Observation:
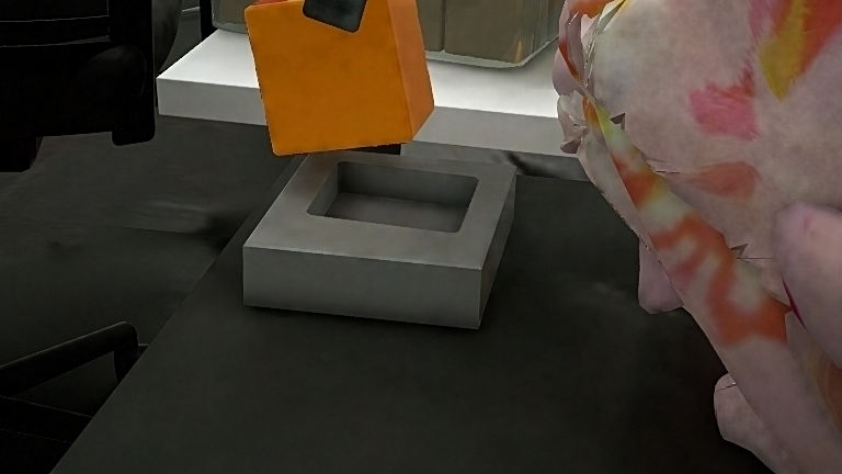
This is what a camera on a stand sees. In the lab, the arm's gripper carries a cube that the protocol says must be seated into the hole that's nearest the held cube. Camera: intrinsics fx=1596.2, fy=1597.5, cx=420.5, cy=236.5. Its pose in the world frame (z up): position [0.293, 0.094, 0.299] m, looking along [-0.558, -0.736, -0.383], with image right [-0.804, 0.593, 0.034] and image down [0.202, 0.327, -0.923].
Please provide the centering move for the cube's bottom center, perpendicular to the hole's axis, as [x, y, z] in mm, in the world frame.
[2.2, 28.9, 0.0]
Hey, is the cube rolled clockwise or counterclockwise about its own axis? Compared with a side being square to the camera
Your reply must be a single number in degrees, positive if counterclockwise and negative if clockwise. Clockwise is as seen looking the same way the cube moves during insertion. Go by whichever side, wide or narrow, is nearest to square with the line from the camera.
-13
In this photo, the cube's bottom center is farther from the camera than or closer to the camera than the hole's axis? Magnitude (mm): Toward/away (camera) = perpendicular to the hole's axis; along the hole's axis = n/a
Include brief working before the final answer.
Bottom at (357, 133), hole at (395, 195)
Gap along the axis ≈ 15.1 mm
Pushed straight in, it lands at (356, 171)
Its miss has a component of 23.1 px farther from the camera
Scale that way ≈ 0.93 px/mm
Offset = 23.1 / 0.93 = 24.8 mm
So: 24.8 mm farther
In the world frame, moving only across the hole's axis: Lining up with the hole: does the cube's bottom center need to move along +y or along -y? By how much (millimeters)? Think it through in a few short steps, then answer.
Move right ≈ 15.0 mm, along [-0.82, 0.58, 0.00]
Move farther from the camera ≈ -24.9 mm, along [-0.58, -0.82, 0.00]
y: 15.0 × 0.58 + -24.9 × -0.82 = 29.1 mm
So: 29.1 mm +y
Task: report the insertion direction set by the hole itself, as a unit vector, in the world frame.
[0.00, 0.00, -1.00]
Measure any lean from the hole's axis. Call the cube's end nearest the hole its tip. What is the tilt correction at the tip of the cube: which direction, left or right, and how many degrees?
Left, 11°
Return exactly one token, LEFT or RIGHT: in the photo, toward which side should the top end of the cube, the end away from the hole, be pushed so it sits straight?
RIGHT
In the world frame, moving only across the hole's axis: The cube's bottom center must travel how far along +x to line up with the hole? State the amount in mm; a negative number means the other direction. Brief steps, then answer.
Move right ≈ 15.0 mm, along [-0.82, 0.58, 0.00]
Move farther from the camera ≈ -24.9 mm, along [-0.58, -0.82, 0.00]
x: 15.0 × -0.82 + -24.9 × -0.58 = 2.1 mm
So: 2.1
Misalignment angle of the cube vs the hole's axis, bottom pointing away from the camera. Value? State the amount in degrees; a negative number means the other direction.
-7
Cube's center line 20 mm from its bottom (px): (348, 82)
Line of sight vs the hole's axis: 69°
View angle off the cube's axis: 79°
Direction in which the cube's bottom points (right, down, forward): [0.16, 0.95, 0.26]
